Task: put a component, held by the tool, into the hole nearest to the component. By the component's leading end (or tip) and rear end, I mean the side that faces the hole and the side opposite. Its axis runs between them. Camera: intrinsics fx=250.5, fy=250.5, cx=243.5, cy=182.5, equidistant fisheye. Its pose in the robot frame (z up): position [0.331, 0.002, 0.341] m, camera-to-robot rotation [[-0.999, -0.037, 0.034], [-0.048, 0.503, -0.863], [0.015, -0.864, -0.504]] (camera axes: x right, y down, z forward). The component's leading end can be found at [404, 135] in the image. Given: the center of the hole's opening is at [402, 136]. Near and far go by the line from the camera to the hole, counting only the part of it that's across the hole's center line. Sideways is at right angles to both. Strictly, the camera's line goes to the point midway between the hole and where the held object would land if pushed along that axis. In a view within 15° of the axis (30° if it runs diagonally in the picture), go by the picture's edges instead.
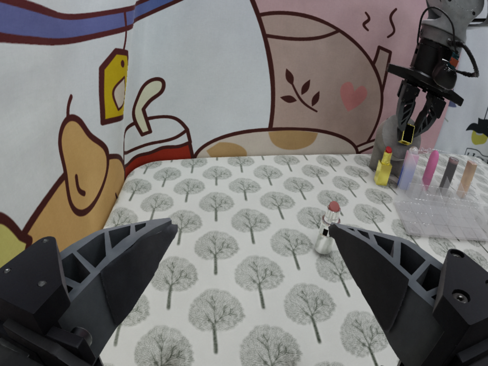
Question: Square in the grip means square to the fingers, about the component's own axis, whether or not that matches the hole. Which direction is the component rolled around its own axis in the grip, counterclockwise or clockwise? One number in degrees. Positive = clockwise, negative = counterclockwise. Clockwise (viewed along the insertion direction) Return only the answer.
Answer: -2
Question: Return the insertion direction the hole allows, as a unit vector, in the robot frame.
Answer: [-0.15, -0.86, -0.49]
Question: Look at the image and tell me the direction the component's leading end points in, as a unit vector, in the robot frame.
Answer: [-0.24, -0.85, -0.47]
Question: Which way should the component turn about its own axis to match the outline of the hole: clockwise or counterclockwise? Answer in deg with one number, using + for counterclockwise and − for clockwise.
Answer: +12
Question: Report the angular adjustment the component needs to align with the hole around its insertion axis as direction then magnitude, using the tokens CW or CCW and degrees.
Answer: CCW 12
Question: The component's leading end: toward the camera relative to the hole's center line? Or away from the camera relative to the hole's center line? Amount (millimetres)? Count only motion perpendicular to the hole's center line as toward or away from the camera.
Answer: Can't tell exactly from this view: somewhere between 4.0 mm toward and 6.0 mm away. I'd look again from closer, or from another side.
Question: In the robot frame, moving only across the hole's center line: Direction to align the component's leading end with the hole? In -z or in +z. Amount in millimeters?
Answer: Unclear from this view: probably between 2.0 mm -z and 8.0 mm +z. I'd look again from closer, or from another side.
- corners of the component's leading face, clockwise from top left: [401, 124], [411, 128], [407, 145], [397, 141]
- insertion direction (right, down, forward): [0.18, 0.00, 0.98]
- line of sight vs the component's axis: 23°
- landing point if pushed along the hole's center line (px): [401, 136]
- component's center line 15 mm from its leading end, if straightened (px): [408, 133]
